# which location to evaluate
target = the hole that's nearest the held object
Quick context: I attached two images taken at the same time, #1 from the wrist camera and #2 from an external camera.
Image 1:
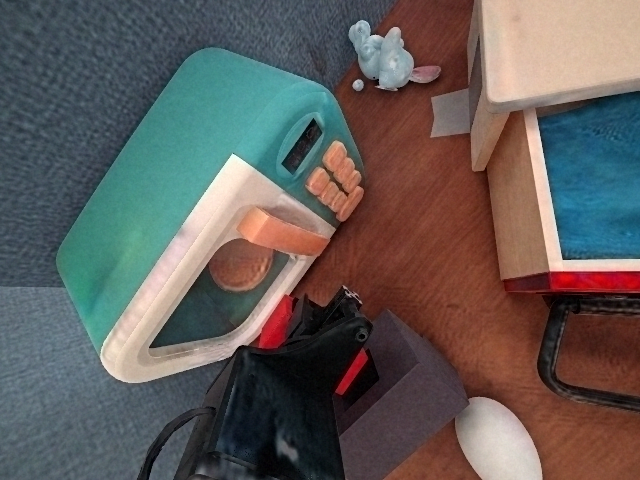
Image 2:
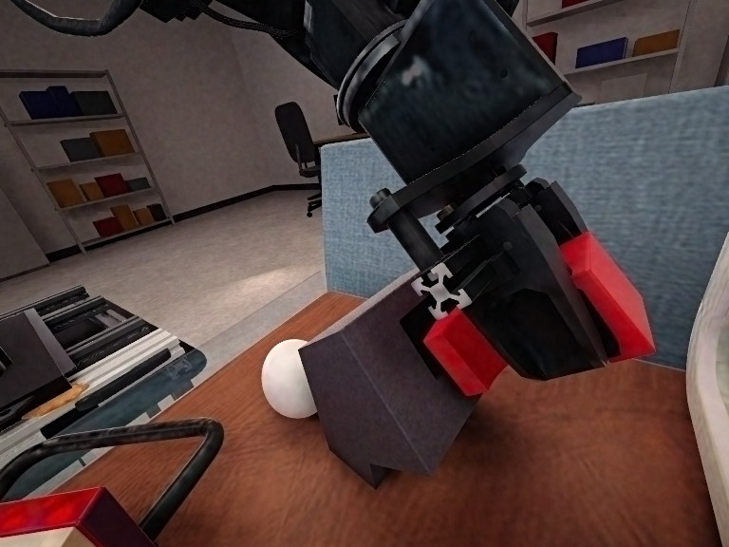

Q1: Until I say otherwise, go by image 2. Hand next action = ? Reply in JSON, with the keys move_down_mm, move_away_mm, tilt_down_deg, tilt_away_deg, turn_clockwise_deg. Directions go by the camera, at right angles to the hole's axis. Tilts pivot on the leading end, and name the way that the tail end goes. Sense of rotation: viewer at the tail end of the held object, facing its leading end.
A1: {"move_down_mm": -7.9, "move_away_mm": -2.4, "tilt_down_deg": 6, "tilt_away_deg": -5, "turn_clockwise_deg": 6}
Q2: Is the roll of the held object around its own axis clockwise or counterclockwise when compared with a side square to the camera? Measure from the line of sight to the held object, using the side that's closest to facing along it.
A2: Counterclockwise
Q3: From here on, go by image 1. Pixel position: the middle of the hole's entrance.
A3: (357, 377)
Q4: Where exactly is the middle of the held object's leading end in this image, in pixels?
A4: (349, 362)
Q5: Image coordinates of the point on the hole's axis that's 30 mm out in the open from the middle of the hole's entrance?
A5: (322, 350)
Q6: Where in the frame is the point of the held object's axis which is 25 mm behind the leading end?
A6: (318, 346)
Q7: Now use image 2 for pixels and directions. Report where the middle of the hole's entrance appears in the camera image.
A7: (436, 331)
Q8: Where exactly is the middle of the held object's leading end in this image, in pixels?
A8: (455, 346)
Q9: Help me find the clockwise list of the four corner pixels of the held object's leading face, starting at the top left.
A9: (446, 303), (485, 350), (466, 397), (421, 341)
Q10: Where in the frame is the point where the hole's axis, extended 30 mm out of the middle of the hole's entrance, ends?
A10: (496, 314)
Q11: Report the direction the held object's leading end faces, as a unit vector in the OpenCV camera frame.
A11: [-0.57, 0.46, 0.69]
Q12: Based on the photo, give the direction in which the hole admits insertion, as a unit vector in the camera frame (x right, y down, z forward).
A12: [-0.53, 0.35, 0.77]
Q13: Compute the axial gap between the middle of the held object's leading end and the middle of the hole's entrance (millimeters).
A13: 5.7
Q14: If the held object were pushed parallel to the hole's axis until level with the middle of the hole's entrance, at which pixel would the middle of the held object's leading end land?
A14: (445, 348)
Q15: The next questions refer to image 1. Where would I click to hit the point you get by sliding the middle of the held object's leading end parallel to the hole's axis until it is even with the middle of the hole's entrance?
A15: (356, 367)
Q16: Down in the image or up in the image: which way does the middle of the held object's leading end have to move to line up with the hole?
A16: Down
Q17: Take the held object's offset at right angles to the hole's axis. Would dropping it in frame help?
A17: Yes
